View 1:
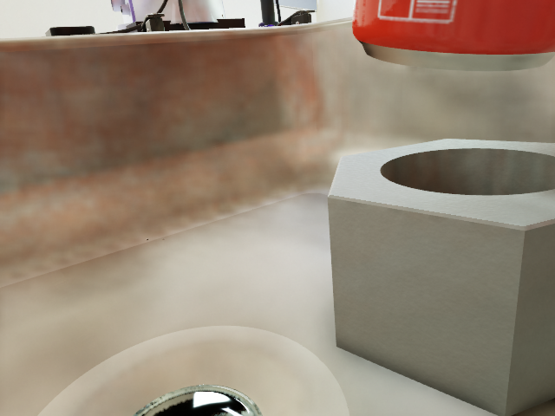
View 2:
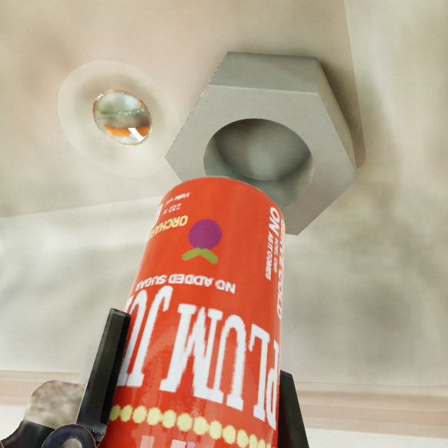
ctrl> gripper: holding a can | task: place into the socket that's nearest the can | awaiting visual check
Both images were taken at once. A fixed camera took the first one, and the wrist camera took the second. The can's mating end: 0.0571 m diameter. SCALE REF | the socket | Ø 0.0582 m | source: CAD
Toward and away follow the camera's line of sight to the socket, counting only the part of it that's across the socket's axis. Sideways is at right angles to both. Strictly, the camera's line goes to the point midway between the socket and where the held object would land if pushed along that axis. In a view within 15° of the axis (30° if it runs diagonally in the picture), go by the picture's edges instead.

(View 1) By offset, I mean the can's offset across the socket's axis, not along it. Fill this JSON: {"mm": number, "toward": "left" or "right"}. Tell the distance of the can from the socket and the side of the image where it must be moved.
{"mm": 7.6, "toward": "right"}

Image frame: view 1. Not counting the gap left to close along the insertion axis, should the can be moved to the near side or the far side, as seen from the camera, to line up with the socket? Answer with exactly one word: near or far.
far

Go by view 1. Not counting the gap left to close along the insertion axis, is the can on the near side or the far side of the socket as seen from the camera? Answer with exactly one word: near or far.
near

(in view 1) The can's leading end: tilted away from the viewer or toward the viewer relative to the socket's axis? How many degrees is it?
7 deg away

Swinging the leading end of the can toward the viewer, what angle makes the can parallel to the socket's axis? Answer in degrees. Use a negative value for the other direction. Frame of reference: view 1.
7

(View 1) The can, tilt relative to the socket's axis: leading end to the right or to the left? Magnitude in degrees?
9 deg left
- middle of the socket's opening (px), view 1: (472, 167)
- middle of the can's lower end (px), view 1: (450, 55)
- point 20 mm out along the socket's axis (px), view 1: (476, 104)
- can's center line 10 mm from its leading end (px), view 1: (458, 17)
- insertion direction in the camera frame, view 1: [0.10, 0.94, 0.33]
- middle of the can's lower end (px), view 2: (222, 210)
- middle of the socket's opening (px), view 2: (257, 167)
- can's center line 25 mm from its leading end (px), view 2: (214, 258)
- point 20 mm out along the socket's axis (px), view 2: (252, 190)
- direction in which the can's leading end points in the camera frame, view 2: [0.16, -0.68, 0.72]
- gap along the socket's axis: 35.1 mm
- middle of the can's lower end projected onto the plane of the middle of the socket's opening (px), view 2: (235, 168)
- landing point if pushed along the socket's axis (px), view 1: (445, 174)
